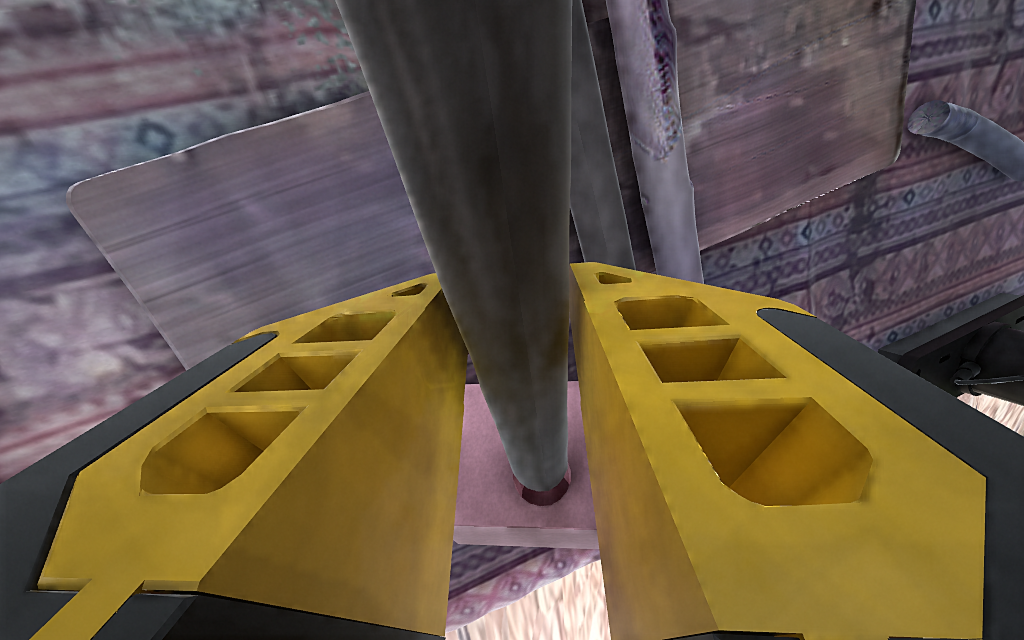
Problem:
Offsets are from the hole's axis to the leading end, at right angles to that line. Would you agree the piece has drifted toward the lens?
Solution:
No
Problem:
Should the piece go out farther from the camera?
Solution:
No
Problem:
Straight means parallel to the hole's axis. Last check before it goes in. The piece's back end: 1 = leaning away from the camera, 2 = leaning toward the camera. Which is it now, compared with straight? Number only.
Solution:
2
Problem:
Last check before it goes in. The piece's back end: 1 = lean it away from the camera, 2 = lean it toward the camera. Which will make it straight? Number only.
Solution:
1
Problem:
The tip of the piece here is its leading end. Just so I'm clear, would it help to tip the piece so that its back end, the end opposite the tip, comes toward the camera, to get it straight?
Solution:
No
